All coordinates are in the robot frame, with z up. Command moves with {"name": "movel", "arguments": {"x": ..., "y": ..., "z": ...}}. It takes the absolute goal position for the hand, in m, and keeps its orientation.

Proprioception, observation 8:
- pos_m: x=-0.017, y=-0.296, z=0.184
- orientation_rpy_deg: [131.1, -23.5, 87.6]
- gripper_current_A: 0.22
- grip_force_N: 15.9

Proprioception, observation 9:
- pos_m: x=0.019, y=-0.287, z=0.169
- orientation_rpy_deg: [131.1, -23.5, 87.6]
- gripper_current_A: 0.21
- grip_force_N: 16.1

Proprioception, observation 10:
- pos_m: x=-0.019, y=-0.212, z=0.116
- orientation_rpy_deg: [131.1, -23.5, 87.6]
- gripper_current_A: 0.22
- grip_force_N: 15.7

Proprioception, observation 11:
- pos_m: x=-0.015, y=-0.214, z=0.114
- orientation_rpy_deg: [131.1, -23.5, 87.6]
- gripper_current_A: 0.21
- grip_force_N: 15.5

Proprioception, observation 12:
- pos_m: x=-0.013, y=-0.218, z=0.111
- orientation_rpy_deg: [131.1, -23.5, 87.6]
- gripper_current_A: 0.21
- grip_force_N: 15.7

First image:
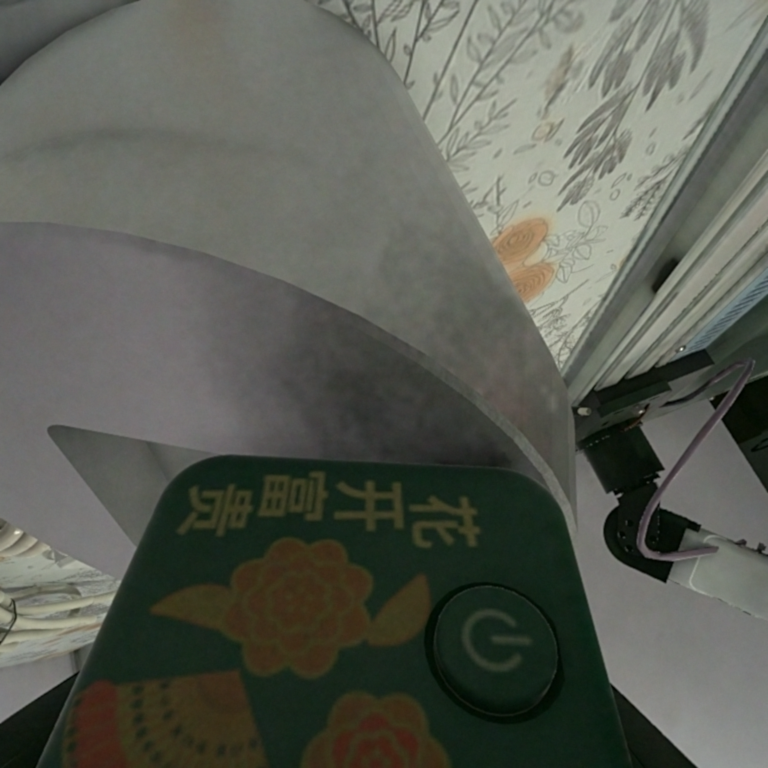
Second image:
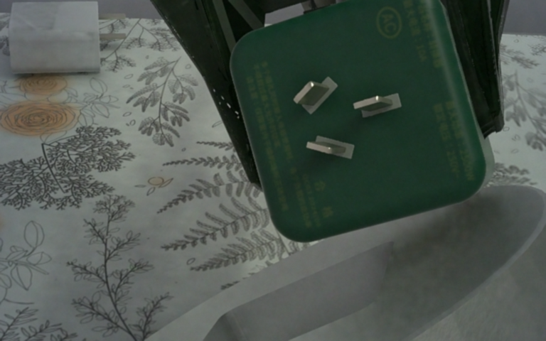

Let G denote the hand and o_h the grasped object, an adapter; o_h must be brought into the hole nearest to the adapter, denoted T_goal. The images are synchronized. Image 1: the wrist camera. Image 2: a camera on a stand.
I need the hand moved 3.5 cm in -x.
{"name": "movel", "arguments": {"x": -0.048, "y": -0.218, "z": 0.111}}

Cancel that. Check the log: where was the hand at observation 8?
x=-0.017, y=-0.296, z=0.184

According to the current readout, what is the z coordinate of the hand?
0.111 m
